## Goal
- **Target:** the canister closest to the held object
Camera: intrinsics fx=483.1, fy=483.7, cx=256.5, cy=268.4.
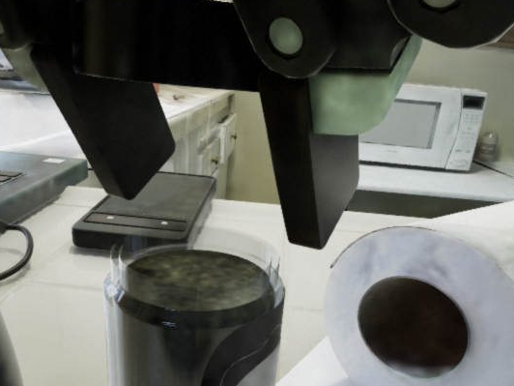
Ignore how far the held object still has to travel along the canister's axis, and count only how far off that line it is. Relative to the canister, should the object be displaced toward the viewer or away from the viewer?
Away from the viewer

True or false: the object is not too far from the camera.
True

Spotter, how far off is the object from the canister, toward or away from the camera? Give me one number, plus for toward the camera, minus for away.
+8.4 mm
